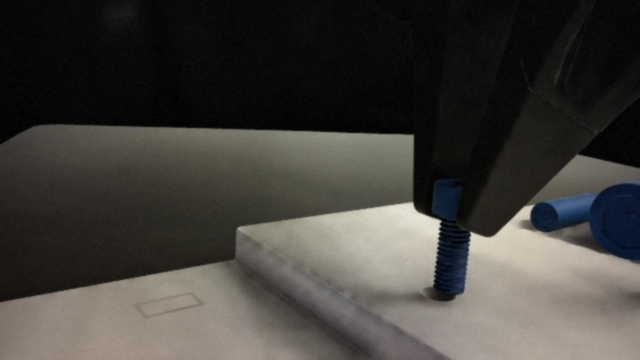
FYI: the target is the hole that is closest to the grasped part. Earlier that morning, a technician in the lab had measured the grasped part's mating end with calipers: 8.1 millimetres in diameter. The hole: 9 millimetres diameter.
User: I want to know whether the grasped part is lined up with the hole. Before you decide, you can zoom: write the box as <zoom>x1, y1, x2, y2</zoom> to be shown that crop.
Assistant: <zoom>370, 140, 560, 330</zoom>
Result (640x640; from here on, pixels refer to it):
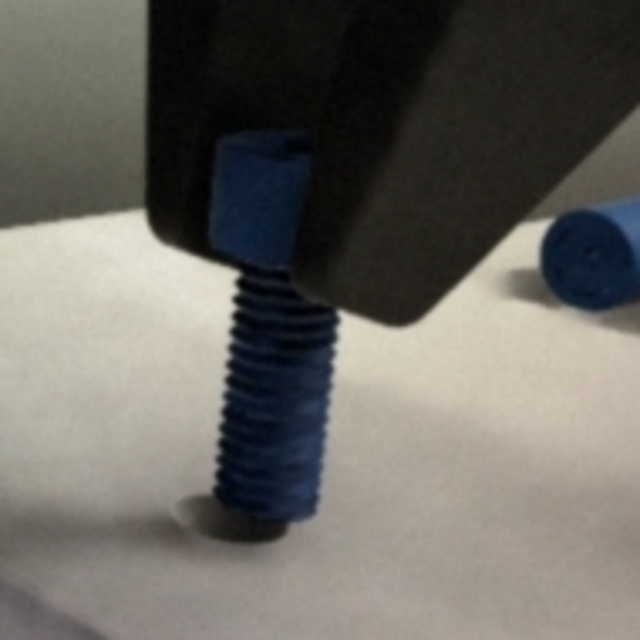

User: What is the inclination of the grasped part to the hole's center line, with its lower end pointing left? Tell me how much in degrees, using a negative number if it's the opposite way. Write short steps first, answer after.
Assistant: Lower end at (264, 503)
20 mm back along its center line: (292, 256)
If it were straight, that would be at (296, 257)
The difference has a component of 4.6 px left
At about 13.66 px/mm, that's 4.6 / 13.66 = 0.3 mm
Its top leans asin(0.3 / 20) = 1° that way, so its lower end points right
So: -1

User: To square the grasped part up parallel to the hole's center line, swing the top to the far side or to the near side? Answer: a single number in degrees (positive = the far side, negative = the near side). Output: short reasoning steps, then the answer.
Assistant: If it were straight, the grasped part would be seen about 68° from end-on
It's seen about 68° from end-on
Its top leans 68 - 68 = 0°
So: 0

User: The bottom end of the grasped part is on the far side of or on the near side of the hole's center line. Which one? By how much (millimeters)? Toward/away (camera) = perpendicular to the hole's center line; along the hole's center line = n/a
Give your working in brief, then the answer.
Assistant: Lower end at (264, 503), hole at (229, 517)
Gap along the axis ≈ 2.9 mm
Pushed straight in, it lands at (260, 537)
Its miss has a component of 14.4 px to the near side
Scale that way ≈ 5.06 px/mm
Offset = 14.4 / 5.06 = 2.8 mm
So: near side, 2.8 mm

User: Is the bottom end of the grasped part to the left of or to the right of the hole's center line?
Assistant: right
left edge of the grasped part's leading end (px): (211, 494)
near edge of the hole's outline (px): (225, 539)
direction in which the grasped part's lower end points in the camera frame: [-0.05, 0.98, 0.19]
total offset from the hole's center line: 3.8 mm
